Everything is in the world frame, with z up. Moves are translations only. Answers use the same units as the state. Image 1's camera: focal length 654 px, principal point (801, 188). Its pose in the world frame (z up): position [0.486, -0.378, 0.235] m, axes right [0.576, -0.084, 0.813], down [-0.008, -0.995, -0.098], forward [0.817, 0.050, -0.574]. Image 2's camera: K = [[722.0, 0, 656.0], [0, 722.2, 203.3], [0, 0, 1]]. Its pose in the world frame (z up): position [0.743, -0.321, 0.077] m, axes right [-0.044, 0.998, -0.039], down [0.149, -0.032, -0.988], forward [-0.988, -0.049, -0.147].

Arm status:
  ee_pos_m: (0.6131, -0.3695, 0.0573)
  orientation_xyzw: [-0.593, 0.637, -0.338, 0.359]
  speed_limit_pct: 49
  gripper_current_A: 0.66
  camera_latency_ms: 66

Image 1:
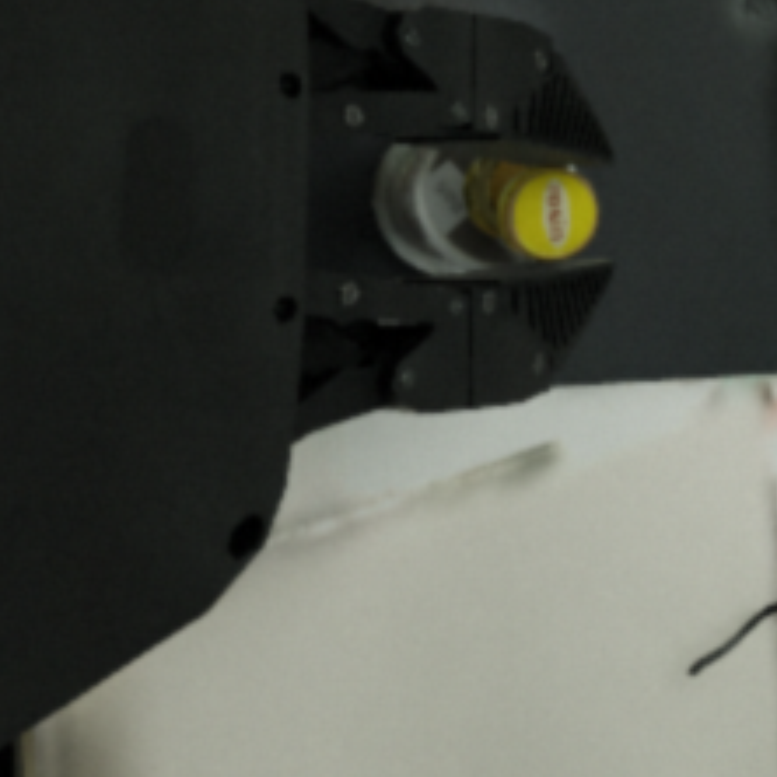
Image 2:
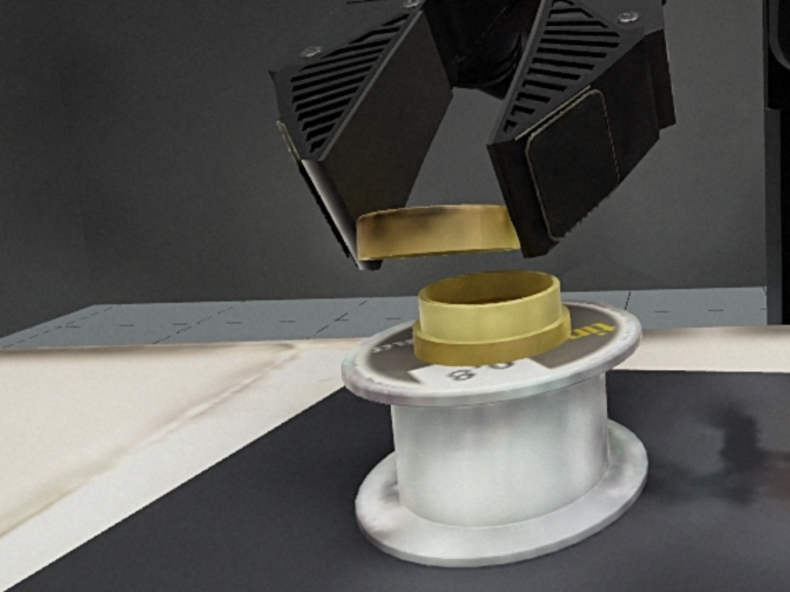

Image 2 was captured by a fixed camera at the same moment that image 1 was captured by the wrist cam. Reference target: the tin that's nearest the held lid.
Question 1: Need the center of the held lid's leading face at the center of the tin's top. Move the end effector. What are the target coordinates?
(0.6115, -0.3612, 0.0502)
